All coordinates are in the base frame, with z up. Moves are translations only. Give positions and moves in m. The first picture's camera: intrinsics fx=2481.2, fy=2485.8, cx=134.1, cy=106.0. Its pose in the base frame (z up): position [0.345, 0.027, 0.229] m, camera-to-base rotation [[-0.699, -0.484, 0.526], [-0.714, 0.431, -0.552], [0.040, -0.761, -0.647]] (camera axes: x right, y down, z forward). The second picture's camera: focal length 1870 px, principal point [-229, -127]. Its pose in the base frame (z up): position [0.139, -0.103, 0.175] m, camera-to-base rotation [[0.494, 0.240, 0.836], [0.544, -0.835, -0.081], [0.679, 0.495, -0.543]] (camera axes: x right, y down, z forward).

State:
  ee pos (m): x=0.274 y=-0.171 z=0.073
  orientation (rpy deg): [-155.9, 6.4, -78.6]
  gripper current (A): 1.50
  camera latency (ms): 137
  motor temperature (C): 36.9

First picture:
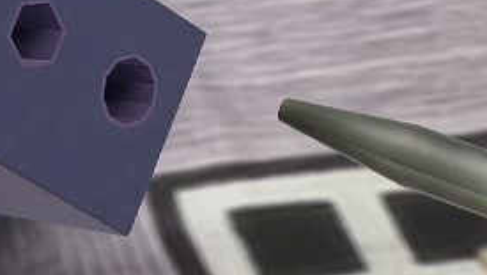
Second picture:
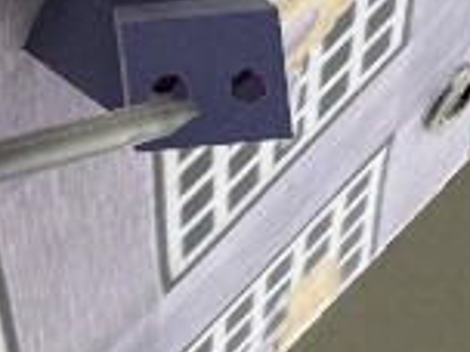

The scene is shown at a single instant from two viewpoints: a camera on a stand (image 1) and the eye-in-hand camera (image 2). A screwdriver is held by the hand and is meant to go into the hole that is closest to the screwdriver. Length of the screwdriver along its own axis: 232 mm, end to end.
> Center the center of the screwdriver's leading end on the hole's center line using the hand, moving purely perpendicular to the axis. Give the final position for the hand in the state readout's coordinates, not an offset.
x=0.274 y=-0.173 z=0.072

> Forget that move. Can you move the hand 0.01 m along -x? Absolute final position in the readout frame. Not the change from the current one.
x=0.264 y=-0.171 z=0.073
